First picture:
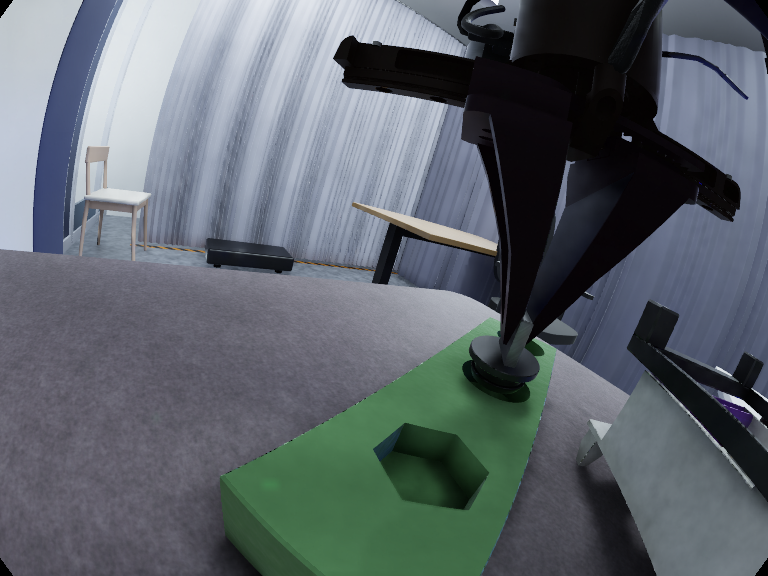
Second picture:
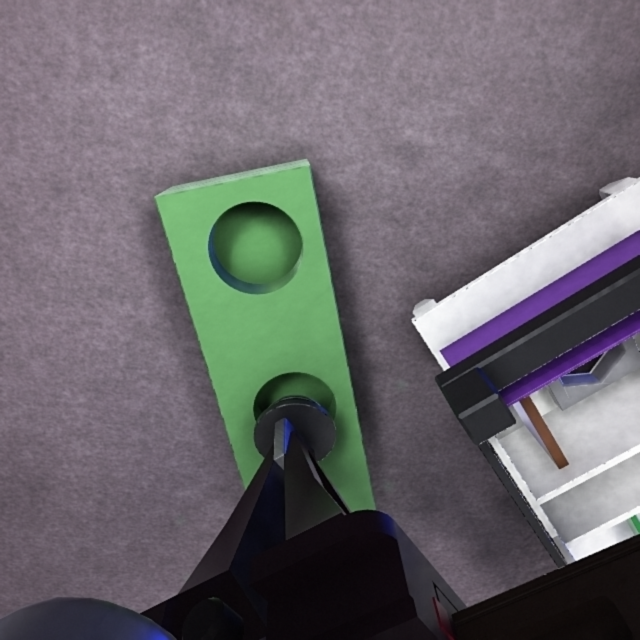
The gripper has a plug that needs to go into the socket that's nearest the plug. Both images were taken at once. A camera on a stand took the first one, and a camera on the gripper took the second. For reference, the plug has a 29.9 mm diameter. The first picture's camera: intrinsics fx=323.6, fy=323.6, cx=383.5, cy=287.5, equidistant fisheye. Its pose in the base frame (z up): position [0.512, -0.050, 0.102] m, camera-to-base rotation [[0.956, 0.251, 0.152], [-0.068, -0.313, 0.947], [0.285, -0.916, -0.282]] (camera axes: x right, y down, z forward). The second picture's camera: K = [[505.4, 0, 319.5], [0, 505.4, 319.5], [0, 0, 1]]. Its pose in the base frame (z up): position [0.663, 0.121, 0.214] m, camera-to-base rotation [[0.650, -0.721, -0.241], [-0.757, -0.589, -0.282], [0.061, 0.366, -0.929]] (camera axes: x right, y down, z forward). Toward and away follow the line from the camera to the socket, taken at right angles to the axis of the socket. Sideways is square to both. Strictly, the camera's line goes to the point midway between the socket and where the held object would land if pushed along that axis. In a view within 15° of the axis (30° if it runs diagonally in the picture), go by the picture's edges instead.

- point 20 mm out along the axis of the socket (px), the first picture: (516, 338)
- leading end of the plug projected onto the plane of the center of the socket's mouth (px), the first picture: (494, 380)
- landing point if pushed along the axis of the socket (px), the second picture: (294, 415)

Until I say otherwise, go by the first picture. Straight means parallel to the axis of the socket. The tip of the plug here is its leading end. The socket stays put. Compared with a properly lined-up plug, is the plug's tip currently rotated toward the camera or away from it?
The tip is rotated 5.5° away from the camera.

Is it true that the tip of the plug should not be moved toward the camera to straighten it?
No
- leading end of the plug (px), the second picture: (294, 416)

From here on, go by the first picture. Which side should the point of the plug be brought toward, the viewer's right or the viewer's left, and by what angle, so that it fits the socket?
The viewer's left, 1.8°
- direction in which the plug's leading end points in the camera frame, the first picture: [-0.21, 0.91, 0.35]

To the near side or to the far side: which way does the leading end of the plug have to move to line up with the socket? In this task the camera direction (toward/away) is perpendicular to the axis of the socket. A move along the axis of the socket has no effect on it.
far side

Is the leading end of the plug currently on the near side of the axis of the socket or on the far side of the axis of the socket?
near side
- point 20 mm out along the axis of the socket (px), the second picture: (296, 439)
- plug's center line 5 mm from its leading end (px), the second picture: (294, 425)
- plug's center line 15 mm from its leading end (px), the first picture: (508, 347)
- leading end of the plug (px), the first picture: (495, 378)
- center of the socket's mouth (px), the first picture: (496, 379)
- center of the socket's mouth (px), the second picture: (295, 409)

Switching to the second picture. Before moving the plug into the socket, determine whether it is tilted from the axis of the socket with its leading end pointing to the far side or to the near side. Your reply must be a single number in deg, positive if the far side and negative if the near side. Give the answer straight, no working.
-5.7

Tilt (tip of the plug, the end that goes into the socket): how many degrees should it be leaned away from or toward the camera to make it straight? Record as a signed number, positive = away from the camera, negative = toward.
5.7°
